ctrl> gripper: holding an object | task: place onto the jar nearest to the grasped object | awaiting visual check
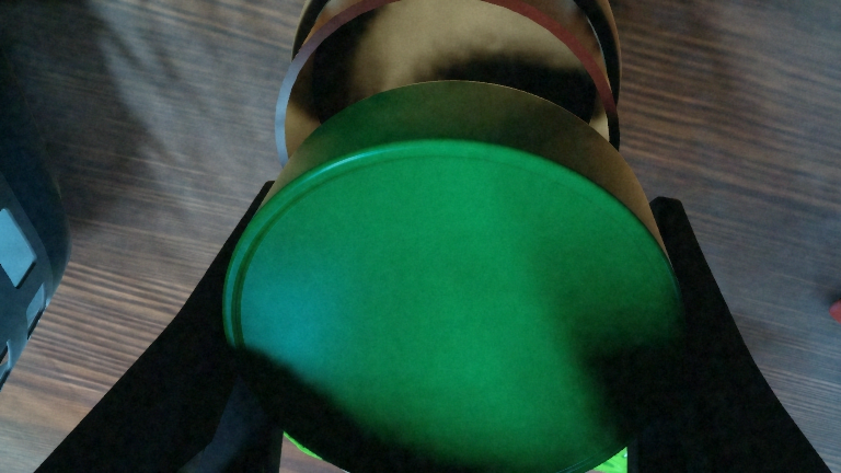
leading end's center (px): [454, 270]
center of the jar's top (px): [442, 158]
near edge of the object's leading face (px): [478, 81]
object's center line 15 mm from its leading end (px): [448, 326]
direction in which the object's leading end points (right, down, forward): [0.11, -0.52, 0.85]
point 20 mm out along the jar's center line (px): [431, 233]
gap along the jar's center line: 1.4 cm
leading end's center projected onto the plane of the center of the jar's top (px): [458, 219]
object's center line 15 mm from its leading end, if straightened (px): [447, 338]
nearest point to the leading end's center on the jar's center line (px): [435, 207]

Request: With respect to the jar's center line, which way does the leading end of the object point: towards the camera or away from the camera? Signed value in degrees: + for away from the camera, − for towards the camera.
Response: 9

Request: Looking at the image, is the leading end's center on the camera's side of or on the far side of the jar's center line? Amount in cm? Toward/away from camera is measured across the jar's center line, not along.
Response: 1.3 cm to the far side

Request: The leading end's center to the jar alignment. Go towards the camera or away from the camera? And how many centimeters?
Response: 1.3 cm towards

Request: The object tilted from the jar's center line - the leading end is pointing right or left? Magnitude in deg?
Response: 1° right

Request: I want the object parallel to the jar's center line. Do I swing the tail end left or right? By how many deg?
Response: 1° right
